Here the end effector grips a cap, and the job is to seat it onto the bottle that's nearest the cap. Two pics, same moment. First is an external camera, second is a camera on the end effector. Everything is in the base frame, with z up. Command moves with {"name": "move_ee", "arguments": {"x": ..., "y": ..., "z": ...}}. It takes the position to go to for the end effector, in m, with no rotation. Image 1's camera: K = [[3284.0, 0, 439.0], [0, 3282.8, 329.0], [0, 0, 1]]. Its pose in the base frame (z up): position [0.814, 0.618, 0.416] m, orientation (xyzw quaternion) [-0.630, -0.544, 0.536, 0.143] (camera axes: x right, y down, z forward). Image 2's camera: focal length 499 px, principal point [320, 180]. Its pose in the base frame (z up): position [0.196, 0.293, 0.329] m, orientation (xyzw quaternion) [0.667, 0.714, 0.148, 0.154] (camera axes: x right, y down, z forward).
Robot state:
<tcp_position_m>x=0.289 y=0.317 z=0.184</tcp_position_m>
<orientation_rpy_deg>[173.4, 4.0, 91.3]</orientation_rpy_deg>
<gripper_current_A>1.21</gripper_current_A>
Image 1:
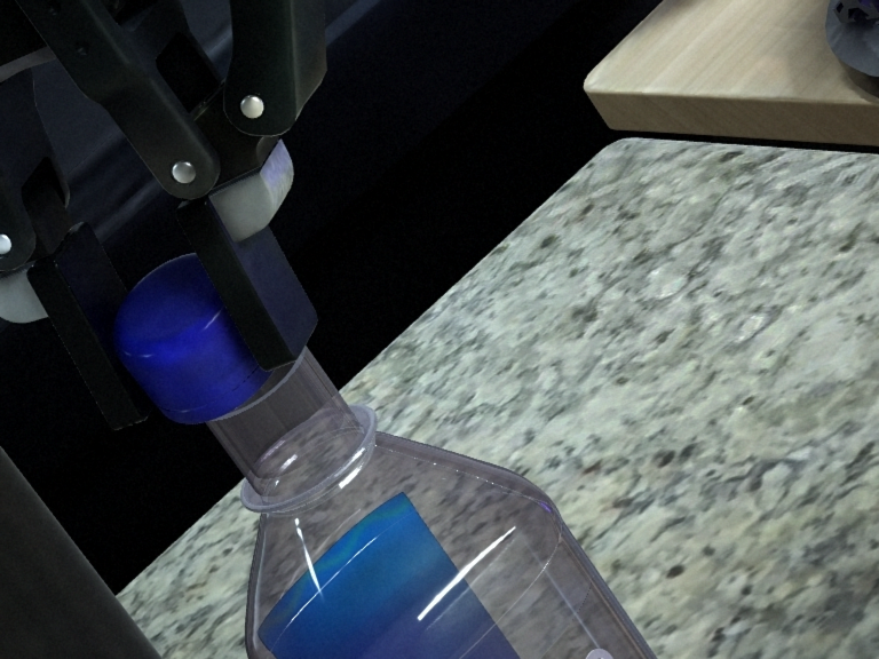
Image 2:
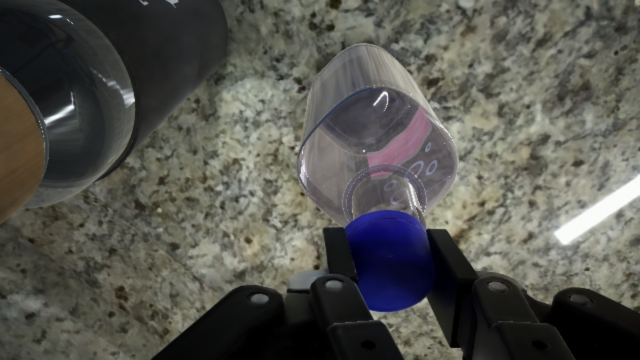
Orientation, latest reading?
[173.4, 4.0, 91.3]
